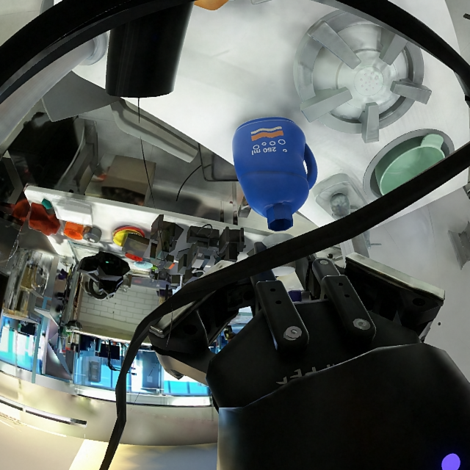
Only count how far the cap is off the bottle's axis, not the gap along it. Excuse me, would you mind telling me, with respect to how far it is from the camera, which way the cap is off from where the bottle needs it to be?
Too far from the camera
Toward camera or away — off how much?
4.2 mm away from the camera.
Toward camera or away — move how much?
4.2 mm toward the camera.
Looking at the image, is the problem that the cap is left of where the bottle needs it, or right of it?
It's left of it.
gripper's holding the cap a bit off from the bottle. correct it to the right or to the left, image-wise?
to the right
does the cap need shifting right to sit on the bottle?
yes
